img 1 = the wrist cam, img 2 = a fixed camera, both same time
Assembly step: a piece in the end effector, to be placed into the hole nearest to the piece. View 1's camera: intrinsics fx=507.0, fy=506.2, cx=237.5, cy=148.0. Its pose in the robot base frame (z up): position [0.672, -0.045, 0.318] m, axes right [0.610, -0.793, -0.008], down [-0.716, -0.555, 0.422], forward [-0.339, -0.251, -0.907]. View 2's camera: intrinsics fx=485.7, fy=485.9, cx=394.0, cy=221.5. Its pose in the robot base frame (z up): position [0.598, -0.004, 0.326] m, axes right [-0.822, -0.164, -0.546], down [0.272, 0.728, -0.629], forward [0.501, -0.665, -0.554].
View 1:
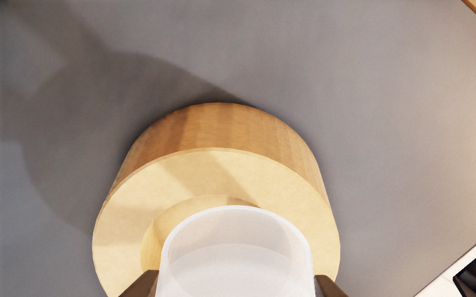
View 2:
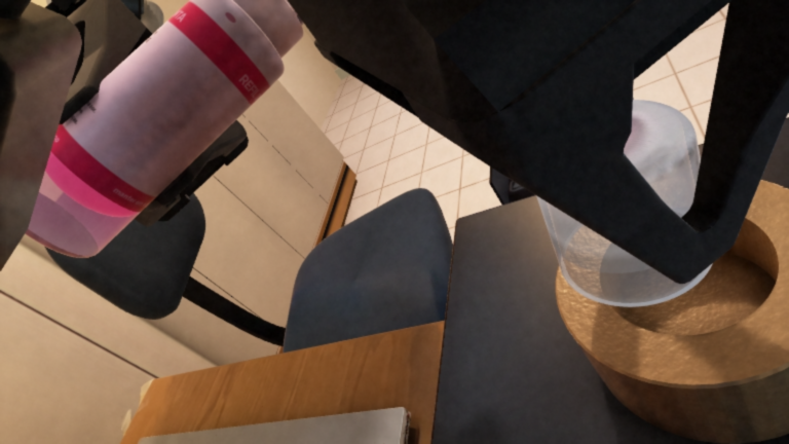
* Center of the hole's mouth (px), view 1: [216, 260]
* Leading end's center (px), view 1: [236, 262]
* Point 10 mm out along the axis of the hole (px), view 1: [214, 286]
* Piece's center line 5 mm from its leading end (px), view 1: [236, 278]
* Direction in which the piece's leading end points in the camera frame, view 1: [0.02, -0.54, 0.84]
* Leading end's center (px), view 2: [631, 250]
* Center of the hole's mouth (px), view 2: [680, 265]
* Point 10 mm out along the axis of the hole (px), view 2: [671, 241]
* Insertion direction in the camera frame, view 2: [0.55, 0.63, 0.55]
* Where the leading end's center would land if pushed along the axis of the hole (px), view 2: [642, 273]
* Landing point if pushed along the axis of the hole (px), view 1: [237, 238]

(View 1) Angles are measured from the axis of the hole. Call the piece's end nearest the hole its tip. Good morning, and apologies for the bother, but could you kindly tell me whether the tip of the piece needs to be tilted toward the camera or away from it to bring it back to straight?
Away

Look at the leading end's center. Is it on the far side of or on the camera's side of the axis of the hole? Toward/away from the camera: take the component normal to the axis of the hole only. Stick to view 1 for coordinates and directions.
Camera's side

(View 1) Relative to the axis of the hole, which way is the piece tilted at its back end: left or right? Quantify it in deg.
Left, 0.3°

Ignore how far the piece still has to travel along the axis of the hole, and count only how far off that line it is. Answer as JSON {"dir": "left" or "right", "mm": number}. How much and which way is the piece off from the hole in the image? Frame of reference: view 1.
{"dir": "right", "mm": 5.1}

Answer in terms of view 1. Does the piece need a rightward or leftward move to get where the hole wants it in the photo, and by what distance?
Leftward, 5.1 mm
